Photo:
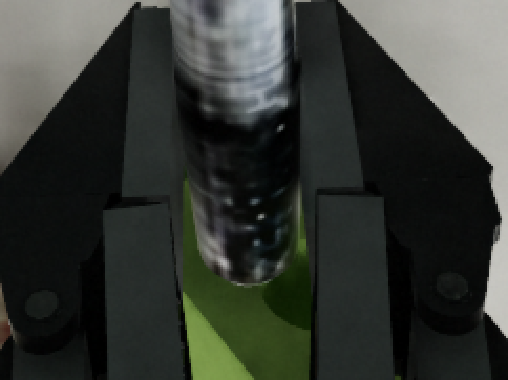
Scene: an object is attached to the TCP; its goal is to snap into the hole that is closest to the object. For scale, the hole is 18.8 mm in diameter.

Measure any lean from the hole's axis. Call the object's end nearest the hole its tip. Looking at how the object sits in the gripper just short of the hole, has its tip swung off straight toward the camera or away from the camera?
Its tip has swung 2° away from the camera.
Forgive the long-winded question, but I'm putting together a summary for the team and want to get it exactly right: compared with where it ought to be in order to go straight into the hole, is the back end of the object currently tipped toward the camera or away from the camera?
Toward
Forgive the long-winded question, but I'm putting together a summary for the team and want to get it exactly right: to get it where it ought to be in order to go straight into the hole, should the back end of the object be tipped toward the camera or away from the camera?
Away
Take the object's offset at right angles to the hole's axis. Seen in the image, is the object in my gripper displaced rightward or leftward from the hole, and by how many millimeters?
Leftward, 11.3 mm
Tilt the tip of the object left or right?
Left
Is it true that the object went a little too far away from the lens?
No
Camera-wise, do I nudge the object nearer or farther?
farther
